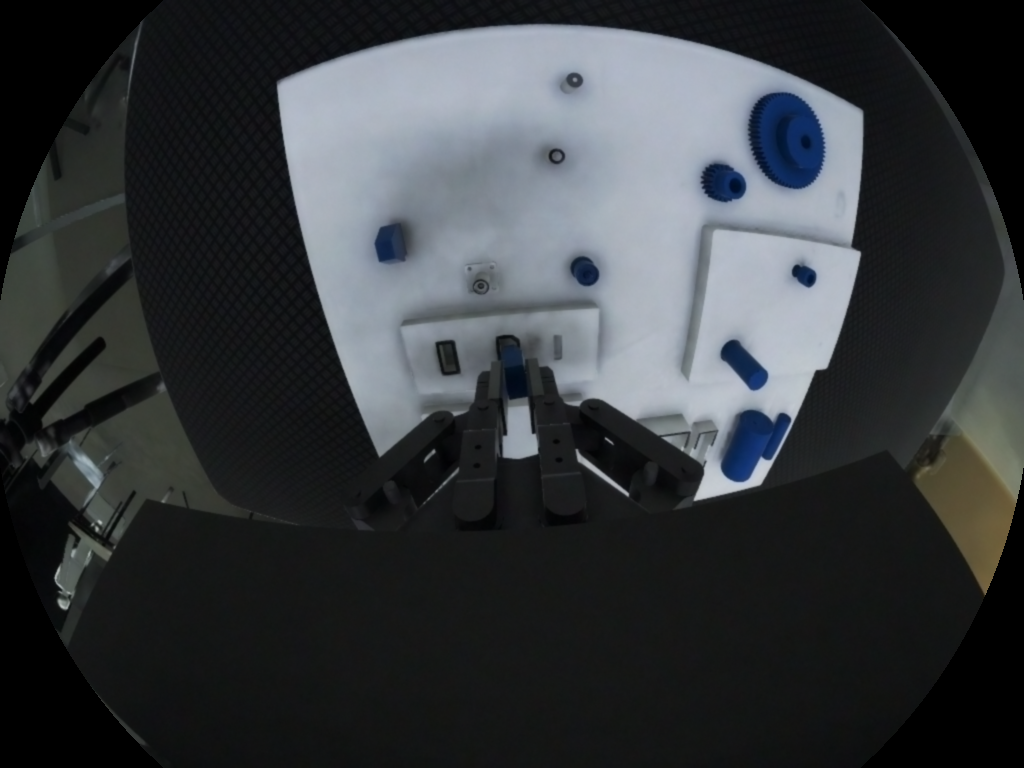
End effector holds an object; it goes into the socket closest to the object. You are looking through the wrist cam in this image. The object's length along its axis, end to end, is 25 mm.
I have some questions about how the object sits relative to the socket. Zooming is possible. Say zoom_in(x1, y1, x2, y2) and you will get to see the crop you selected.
zoom_in(440, 310, 540, 410)
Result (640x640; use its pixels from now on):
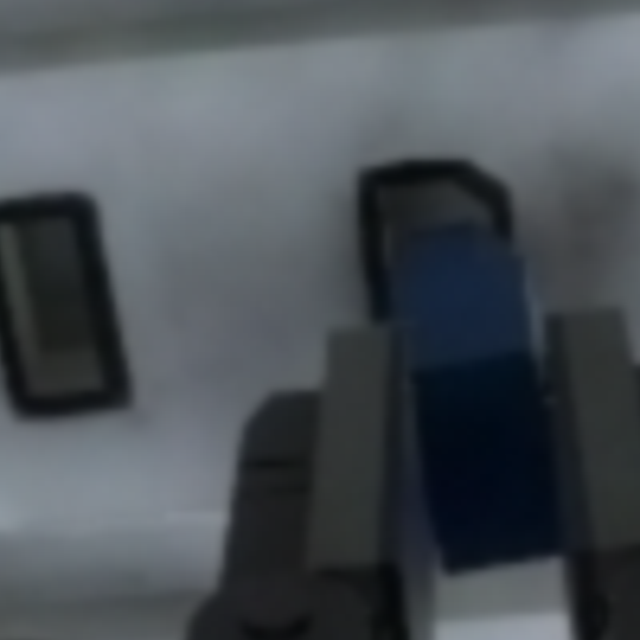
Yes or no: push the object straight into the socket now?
No. Move the object 3.0 mm to the left. Then push it straight in.
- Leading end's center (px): (476, 305)
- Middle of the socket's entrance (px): (441, 271)
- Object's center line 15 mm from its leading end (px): (482, 397)
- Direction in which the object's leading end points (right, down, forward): [-0.03, -0.58, 0.81]
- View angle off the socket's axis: 30°
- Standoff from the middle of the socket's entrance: 6.1 mm
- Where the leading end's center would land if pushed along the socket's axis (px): (473, 272)
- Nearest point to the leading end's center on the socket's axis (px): (443, 304)
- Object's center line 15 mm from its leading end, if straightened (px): (484, 395)
